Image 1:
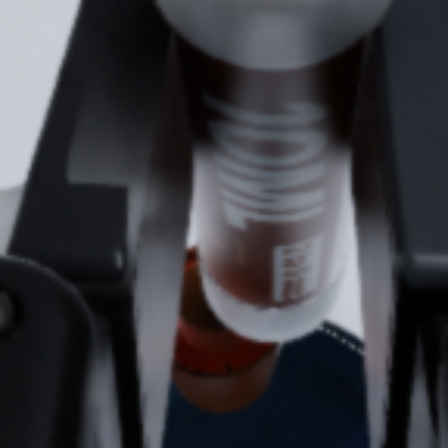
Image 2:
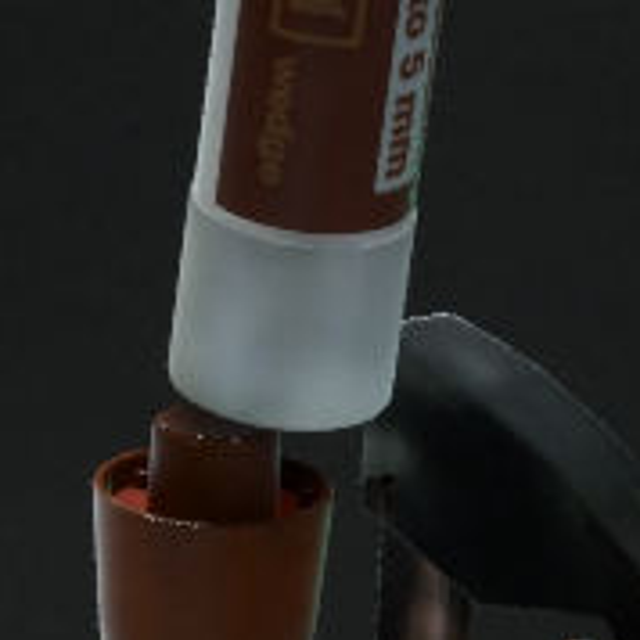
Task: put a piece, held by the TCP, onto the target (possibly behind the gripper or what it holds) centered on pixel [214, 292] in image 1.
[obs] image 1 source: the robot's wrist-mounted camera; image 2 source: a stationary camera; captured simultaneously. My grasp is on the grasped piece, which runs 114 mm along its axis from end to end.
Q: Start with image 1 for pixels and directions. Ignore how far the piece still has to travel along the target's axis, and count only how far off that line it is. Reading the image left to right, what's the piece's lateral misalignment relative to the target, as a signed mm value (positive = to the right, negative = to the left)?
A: +7.5 mm

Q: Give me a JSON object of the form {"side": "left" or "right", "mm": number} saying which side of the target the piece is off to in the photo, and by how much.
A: {"side": "right", "mm": 7.5}

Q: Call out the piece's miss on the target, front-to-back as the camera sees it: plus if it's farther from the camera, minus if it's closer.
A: +1.7 mm

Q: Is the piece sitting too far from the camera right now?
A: Yes

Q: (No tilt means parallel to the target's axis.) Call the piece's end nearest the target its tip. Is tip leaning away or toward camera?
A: away
